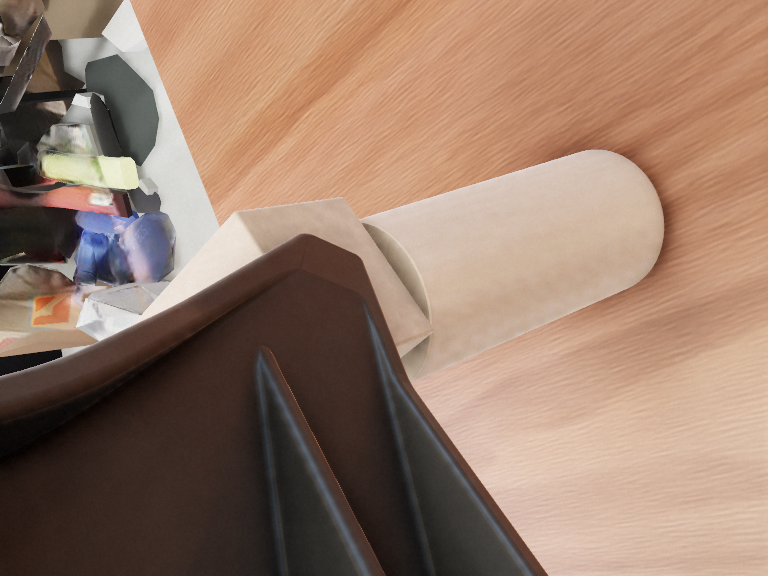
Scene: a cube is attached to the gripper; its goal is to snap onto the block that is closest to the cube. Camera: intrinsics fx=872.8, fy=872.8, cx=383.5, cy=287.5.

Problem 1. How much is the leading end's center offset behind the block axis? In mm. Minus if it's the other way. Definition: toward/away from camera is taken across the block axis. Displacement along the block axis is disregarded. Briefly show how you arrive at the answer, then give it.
Leading end at (336, 309), block at (368, 306)
Gap along the axis ≈ 5.1 mm
Pushed straight on, it lands at (357, 302)
Its miss has a component of 9.0 px away from the viewer
Scale that way ≈ 3.39 px/mm
Offset = 9.0 / 3.39 = 2.7 mm
Answer: +2.7
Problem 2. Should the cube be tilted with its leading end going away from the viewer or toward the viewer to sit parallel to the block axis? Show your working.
If it were straight, the cube would be seen about 53° from end-on
It's seen about 37° from end-on
Its back end leans 53 - 37 = 16° toward the viewer, so its leading end points away from the viewer
Answer: Toward
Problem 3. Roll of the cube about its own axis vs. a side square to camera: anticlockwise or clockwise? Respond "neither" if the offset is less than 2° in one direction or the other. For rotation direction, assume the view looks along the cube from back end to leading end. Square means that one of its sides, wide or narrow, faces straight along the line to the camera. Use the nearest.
Anticlockwise
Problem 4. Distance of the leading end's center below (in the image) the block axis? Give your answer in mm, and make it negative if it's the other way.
-1.3
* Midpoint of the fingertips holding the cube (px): (264, 305)
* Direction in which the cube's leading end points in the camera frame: [0.53, -0.17, 0.83]
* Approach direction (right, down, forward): [0.73, -0.23, 0.64]
